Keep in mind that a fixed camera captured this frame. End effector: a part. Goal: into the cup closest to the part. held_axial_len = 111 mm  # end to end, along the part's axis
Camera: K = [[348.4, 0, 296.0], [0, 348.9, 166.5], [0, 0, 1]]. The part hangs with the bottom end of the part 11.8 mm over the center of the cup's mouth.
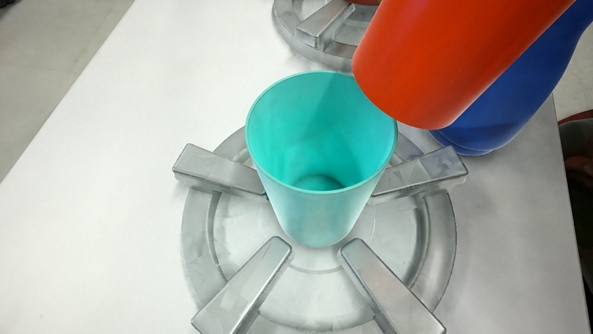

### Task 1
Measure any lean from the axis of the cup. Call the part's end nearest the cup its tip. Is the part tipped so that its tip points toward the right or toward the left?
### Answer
Its tip points toward the left.
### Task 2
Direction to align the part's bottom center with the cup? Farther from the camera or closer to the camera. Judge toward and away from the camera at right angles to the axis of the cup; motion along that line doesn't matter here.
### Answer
Closer
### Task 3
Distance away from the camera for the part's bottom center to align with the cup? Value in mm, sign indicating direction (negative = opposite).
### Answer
-11
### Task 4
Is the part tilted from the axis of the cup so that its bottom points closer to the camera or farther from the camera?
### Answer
Closer
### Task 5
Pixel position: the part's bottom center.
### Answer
[406, 82]
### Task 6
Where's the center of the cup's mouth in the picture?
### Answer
[320, 125]
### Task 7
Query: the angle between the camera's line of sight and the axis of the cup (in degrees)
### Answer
37 degrees
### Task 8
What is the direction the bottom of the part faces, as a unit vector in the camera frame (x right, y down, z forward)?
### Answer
[-0.29, 0.53, 0.80]
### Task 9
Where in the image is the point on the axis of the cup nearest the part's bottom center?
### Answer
[321, 100]
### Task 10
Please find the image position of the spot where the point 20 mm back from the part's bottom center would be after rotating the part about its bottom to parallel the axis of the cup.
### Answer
[426, 23]
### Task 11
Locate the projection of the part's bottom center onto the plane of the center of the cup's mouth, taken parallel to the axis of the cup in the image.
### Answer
[397, 108]
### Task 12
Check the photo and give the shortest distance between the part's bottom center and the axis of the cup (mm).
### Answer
25 mm
